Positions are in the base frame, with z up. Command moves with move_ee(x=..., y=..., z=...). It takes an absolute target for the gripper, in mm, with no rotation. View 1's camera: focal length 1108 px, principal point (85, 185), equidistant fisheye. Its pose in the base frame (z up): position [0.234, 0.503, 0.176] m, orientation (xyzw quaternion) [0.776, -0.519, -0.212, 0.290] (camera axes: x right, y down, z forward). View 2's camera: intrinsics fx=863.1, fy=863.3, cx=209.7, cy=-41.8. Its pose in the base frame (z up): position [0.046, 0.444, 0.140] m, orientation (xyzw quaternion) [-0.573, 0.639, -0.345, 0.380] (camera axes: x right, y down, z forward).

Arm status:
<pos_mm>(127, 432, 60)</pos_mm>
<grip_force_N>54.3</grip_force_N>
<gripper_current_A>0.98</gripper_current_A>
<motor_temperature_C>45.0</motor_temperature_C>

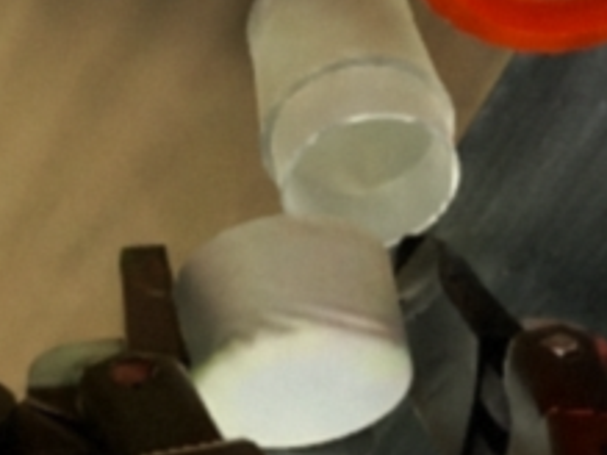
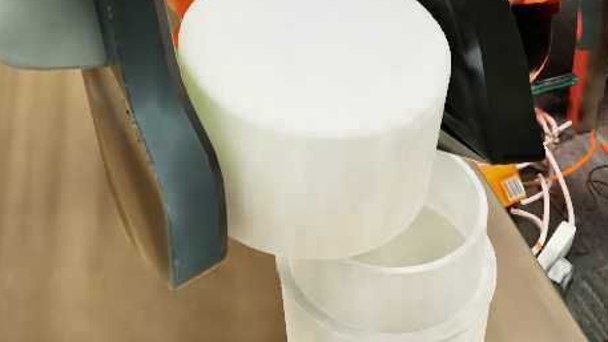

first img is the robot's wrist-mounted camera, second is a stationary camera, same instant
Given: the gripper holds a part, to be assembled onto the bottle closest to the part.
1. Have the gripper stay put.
move_ee(x=127, y=432, z=60)
